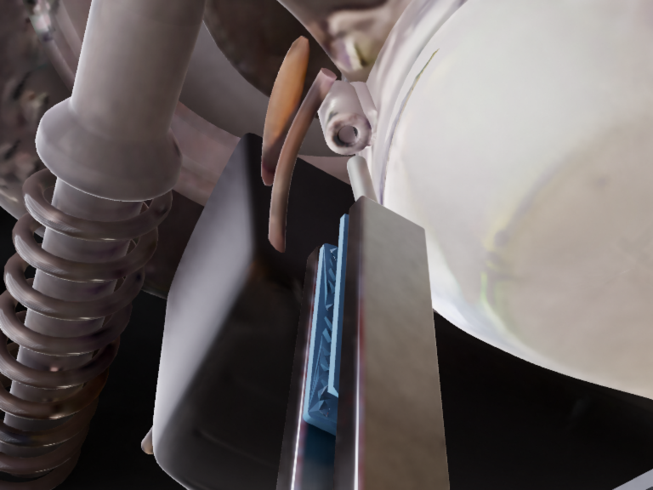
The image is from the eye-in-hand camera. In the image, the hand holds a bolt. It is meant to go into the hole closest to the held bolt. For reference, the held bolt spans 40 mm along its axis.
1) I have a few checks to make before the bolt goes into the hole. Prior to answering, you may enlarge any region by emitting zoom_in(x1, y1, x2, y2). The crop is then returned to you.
zoom_in(310, 90, 420, 200)
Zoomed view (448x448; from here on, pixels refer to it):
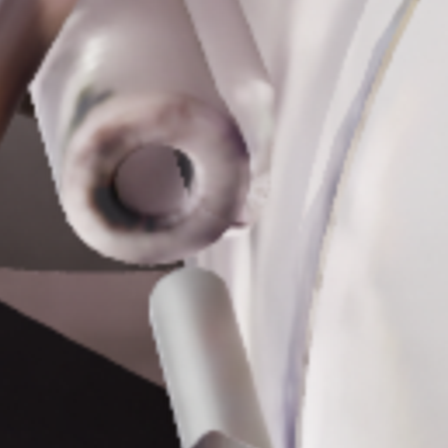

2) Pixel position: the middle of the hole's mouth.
(157, 184)

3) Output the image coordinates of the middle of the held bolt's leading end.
(187, 295)

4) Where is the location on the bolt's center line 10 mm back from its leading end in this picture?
(211, 384)

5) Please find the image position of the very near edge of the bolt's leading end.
(178, 264)

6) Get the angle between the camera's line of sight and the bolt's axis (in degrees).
40

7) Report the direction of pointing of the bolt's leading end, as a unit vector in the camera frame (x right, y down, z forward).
[-0.14, -0.71, 0.69]

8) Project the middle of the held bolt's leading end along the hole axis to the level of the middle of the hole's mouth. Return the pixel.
(154, 186)

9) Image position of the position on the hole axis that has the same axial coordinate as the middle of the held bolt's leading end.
(190, 293)

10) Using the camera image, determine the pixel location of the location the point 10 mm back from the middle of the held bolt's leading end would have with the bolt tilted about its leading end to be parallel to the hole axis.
(210, 370)

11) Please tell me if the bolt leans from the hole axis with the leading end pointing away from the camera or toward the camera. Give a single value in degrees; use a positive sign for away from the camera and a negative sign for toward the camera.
-7
